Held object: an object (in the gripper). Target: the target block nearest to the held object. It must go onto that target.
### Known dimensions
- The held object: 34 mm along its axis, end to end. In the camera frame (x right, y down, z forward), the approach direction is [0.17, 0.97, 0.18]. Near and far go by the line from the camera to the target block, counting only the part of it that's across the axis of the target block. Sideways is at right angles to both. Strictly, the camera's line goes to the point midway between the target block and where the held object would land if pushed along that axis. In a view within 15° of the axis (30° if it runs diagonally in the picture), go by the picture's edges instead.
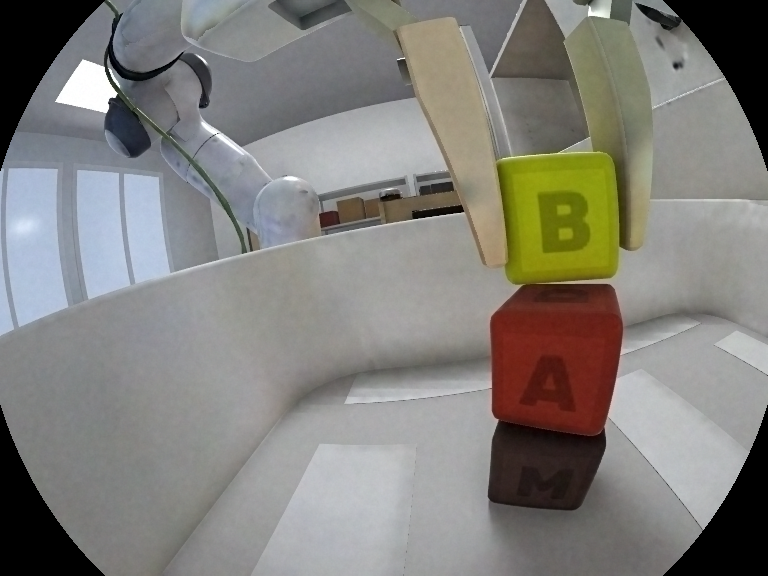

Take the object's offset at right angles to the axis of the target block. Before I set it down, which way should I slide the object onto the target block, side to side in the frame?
Right
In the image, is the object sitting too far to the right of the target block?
No
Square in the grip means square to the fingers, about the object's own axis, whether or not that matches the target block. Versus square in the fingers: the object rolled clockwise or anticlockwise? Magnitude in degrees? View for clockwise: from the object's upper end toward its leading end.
8° clockwise
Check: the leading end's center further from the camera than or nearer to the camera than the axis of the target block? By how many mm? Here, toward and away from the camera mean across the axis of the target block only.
15 mm further
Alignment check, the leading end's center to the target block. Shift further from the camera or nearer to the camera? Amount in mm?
15 mm nearer
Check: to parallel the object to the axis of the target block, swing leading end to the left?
no
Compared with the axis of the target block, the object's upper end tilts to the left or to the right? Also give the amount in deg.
3° right
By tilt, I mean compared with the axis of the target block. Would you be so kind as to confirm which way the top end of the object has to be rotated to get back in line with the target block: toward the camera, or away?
Away
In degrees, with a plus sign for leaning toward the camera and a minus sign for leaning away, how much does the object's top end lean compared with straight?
+7°
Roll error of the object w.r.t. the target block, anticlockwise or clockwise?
anticlockwise
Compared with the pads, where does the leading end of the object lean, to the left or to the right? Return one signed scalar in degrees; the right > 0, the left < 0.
-1
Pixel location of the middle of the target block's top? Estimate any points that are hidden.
(561,295)
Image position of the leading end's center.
(554,266)
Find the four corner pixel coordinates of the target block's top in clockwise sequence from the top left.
(490,312), (521,282), (612,281), (621,316)
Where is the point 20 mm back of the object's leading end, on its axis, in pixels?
(550,204)
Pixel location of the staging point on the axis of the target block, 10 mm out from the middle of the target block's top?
(559,259)
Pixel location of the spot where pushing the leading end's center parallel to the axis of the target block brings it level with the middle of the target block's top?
(555,283)
